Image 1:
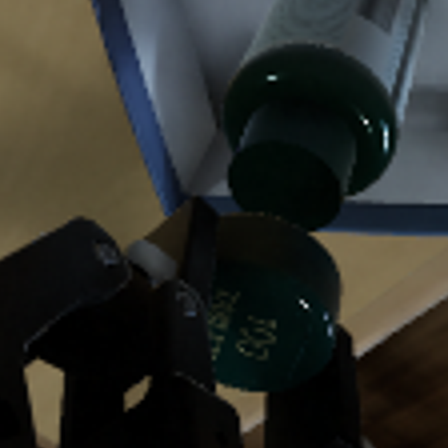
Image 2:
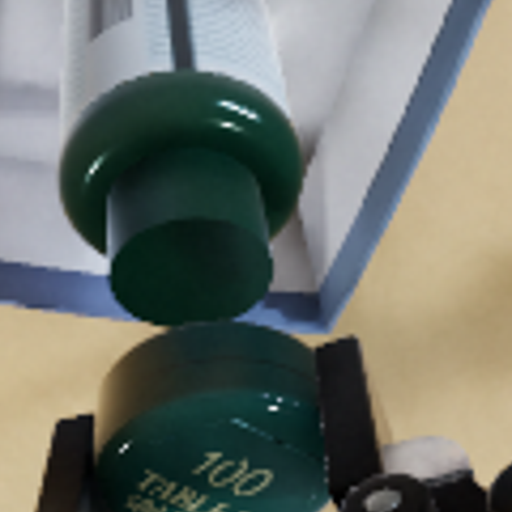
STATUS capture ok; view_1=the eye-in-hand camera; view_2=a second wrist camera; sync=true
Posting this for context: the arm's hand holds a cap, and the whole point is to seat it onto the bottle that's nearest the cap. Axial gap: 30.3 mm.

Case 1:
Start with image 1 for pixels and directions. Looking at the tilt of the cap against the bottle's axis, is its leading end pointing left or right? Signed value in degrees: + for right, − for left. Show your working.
Leading end at x=258, y=276
10 mm back along its center line: x=249, y=307
If it were straight, that would be at x=246, y=308
The difference has a component of 2.7 px right
At about 4.48 px/mm, that's 2.7 / 4.48 = 0.6 mm
Its rear end leans asin(0.6 / 10) = 3° that way, so its leading end points left
Answer: -3
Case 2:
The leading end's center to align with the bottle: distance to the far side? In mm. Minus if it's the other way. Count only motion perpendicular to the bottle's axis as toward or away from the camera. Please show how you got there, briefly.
Image 1: leading end at x=258, y=276, bottle at x=283, y=188
Image 2: leading end at x=215, y=401, bottle at x=191, y=276
Let g be the gap along the axis, d the offset away from image 1's camera, and s the offset to the right in image 1
s ≈ 1.8 mm
In image 1 it looks 21.2 mm out along the axis: 0.69 g + 0.73 d = 21.2
In image 2 it looks 1.7 mm across the axis (right is positive): 0.72 d + 0.69 s = 1.7
Solving: g = 30.1 mm, d = 0.6 mm
Answer: -0.6
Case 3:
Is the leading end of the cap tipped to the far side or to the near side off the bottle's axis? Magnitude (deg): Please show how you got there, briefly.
If it were straight, the cap would be seen about 49° from end-on
It's seen about 45° from end-on
Its rear end leans 49 - 45 = 4° to the near side, so its leading end points to the far side
Answer: Far side, 4 degrees
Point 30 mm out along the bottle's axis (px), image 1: x=252, y=271
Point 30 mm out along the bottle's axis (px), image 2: x=205, y=403
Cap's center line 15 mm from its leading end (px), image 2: x=222, y=469
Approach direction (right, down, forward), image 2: [-0.10, -0.54, 0.84]
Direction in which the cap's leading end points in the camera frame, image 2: [-0.09, -0.46, 0.89]
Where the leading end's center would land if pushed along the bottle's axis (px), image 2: x=199, y=272
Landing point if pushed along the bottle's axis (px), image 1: x=289, y=192
